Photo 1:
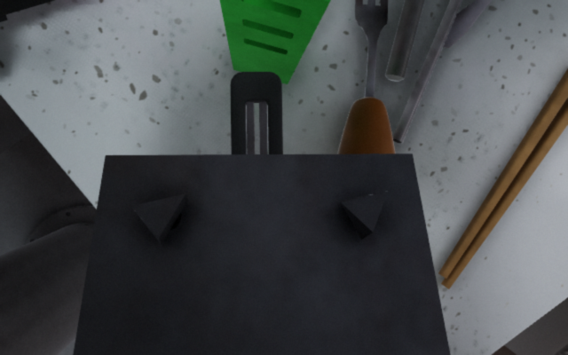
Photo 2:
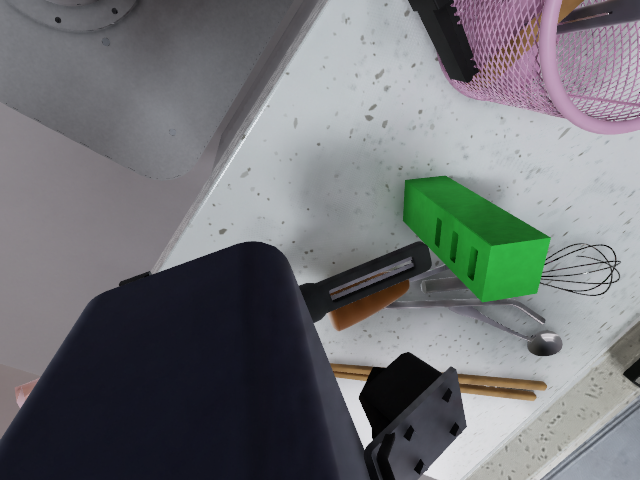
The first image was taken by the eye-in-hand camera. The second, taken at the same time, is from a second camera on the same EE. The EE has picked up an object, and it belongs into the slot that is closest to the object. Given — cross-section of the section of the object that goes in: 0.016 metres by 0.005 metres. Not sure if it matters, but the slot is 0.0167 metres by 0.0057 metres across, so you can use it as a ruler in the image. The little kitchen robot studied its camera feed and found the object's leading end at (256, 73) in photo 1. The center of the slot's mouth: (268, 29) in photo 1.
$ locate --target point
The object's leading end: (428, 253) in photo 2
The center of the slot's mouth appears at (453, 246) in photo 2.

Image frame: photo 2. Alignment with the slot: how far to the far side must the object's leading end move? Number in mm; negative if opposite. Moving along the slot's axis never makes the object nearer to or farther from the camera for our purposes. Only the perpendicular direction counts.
+3

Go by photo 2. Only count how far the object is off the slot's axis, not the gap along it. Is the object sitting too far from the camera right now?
No

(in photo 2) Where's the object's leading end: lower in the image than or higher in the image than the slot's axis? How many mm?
Lower, 2 mm

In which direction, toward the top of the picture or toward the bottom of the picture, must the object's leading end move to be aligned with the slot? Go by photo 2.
Up

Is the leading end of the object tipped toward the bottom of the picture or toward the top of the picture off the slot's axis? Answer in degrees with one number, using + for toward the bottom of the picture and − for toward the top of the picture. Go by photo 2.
-14

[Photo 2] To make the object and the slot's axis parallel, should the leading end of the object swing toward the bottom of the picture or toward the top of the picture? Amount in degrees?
Down, 14°

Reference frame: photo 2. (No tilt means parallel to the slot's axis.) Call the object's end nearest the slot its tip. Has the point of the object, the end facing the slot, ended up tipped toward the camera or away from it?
Toward the camera

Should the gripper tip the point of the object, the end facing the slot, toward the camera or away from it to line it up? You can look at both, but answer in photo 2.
Away from it

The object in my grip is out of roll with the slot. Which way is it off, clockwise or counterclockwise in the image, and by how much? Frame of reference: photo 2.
Counterclockwise, by 4°.

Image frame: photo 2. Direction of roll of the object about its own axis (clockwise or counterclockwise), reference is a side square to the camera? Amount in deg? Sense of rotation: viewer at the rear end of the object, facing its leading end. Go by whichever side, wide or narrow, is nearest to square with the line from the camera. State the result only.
Clockwise, 33°
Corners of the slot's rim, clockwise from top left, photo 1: (242, 18), (294, 33), (291, 39), (242, 25)
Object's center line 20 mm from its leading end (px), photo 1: (257, 136)
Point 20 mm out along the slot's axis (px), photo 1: (253, 89)
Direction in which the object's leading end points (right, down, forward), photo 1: [-0.02, -1.00, 0.00]
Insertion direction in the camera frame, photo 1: [0.24, -0.97, -0.04]
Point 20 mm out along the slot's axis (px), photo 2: (416, 252)
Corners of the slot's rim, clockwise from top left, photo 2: (452, 229), (458, 234), (454, 263), (449, 258)
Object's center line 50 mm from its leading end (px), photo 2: (335, 292)
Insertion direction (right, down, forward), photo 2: [0.98, -0.13, 0.14]
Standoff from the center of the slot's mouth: 15 mm
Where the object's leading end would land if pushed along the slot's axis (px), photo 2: (457, 249)
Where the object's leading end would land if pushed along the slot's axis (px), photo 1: (267, 24)

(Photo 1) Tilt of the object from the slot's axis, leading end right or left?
Left

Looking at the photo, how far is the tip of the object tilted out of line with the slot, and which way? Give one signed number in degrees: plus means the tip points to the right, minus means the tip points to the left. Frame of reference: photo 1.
-14°
